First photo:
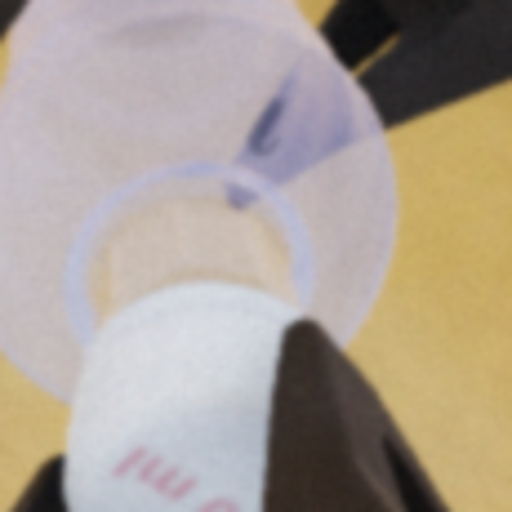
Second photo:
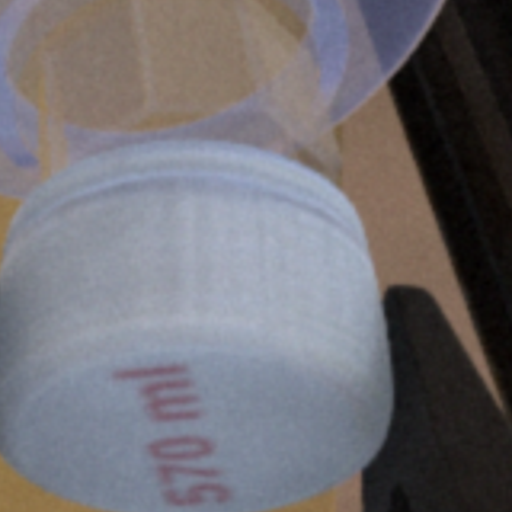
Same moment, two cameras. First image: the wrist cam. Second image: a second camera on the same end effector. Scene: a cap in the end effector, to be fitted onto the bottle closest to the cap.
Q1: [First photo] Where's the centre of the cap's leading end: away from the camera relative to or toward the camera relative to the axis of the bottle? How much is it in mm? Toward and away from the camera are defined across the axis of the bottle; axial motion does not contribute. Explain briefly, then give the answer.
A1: The first photo: leading end at (208, 383), bottle at (201, 350)
The second photo: leading end at (184, 252), bottle at (191, 204)
Let g be the gap along the axis, d the offset away from the first photo's camera, and s the offset to the right in the first photo
s ≈ 0.2 mm
In the first photo it looks 4.1 mm out along the axis: 0.57 g + 0.82 d = 4.1
In the second photo it looks -1.4 mm across the axis (right is positive): -0.64 d + 0.77 s = -1.4
Solving: g = 3.7 mm, d = 2.4 mm
Answer: Away, 2.4 mm
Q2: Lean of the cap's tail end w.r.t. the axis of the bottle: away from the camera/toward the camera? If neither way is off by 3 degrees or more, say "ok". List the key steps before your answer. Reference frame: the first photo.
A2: Leading end at (208, 383)
10 mm back along its center line: (210, 445)
If it were straight, that would be at (216, 437)
The difference has a component of 7.7 px away from the camera
At about 7.23 px/mm, that's 7.7 / 7.23 = 1.1 mm
Its tail end leans asin(1.1 / 10) = 6° that way, so its leading end points toward the camera
Answer: Away
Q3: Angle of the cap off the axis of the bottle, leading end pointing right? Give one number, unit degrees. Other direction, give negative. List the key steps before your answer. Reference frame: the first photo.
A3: Leading end at (208, 383)
10 mm back along its center line: (210, 445)
If it were straight, that would be at (216, 437)
The difference has a component of 6.7 px left
At about 8.56 px/mm, that's 6.7 / 8.56 = 0.8 mm
Its tail end leans asin(0.8 / 10) = 5° that way, so its leading end points right
Answer: 5
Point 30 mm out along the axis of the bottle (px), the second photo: (249, 508)
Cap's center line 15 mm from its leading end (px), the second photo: (187, 401)
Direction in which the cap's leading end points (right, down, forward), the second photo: [0.00, -0.76, 0.65]
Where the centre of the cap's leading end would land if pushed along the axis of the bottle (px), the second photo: (179, 221)
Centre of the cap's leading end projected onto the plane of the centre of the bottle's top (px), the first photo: (205, 366)
